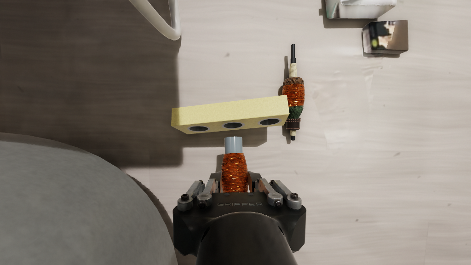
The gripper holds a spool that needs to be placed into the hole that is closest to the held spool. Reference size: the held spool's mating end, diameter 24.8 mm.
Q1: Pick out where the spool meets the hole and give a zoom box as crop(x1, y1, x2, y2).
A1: crop(170, 110, 290, 230)
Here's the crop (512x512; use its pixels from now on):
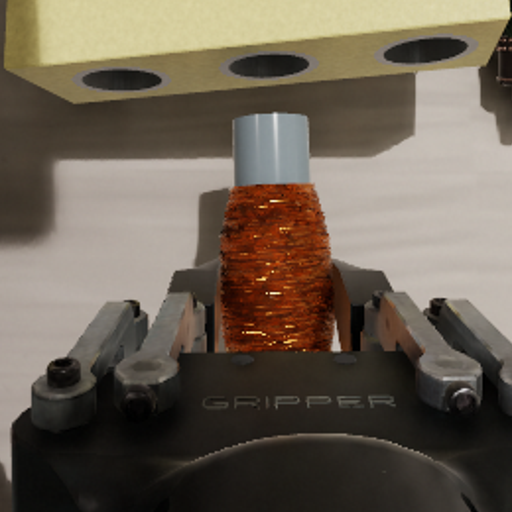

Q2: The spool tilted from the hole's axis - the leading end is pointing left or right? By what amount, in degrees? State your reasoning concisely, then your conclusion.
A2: Leading end at [270, 119]
50 mm back along its center line: [275, 275]
If it were straight, that would be at [278, 275]
The difference has a component of 2.3 px left
At about 3.19 px/mm, that's 2.3 / 3.19 = 0.7 mm
Its back end leans asin(0.7 / 50) = 1° that way, so its leading end points right
Answer: right, 1°

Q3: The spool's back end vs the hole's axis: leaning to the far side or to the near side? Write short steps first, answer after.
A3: If it were straight, the spool would be seen about 78° from end-on
It's seen about 81° from end-on
Its back end leans 81 - 78 = 3° to the far side, so its leading end points to the near side
Answer: far side

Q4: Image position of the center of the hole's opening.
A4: [269, 66]

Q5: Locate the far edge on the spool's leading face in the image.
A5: [270, 124]

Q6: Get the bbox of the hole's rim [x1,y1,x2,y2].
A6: [228, 54, 309, 77]

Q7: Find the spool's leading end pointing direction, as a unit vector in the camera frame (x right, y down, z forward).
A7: [-0.04, -0.98, 0.18]

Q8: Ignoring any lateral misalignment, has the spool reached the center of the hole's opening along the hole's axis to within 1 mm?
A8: no

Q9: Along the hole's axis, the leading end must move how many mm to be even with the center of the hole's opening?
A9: 18.2 mm

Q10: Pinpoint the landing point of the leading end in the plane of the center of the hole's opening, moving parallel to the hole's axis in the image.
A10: [267, 66]

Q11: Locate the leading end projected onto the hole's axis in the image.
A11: [271, 119]
